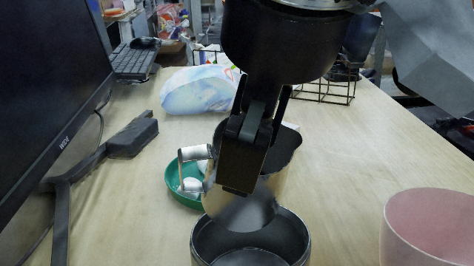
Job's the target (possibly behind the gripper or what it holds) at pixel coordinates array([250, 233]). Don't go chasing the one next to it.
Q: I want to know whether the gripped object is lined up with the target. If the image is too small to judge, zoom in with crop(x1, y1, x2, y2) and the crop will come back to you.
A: crop(130, 46, 350, 266)
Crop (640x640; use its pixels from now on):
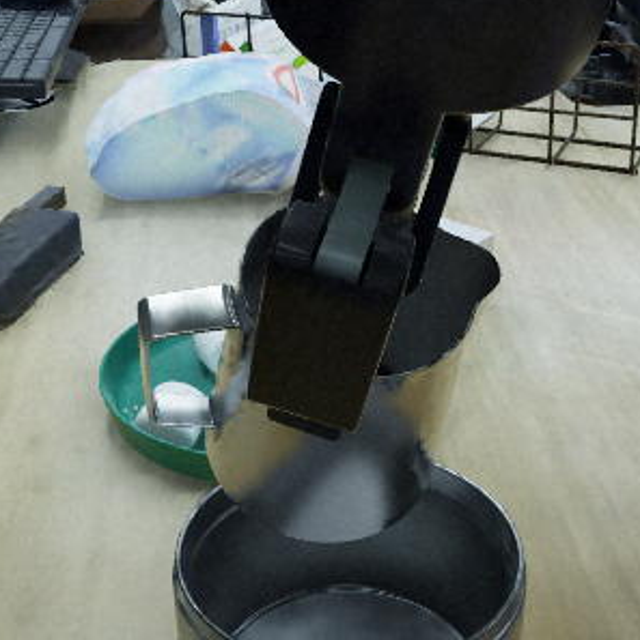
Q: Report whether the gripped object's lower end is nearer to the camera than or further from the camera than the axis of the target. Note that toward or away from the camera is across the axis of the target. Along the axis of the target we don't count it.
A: Further
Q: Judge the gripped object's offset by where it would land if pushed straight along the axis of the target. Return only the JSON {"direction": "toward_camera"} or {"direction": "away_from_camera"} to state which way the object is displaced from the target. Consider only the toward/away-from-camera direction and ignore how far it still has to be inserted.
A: {"direction": "away_from_camera"}
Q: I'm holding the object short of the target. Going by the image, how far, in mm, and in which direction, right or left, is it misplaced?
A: 8.8 mm, left
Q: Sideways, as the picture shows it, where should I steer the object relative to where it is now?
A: Further right
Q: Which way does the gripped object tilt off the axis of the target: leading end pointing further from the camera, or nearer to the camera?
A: Further
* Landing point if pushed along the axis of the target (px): (321, 489)
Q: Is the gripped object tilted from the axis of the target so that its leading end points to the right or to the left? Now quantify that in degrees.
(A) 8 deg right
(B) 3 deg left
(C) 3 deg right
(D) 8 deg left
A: D
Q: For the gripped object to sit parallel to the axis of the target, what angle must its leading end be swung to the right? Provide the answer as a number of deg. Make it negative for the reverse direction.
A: 8
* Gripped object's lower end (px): (321, 436)
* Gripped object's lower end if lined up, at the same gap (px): (348, 488)
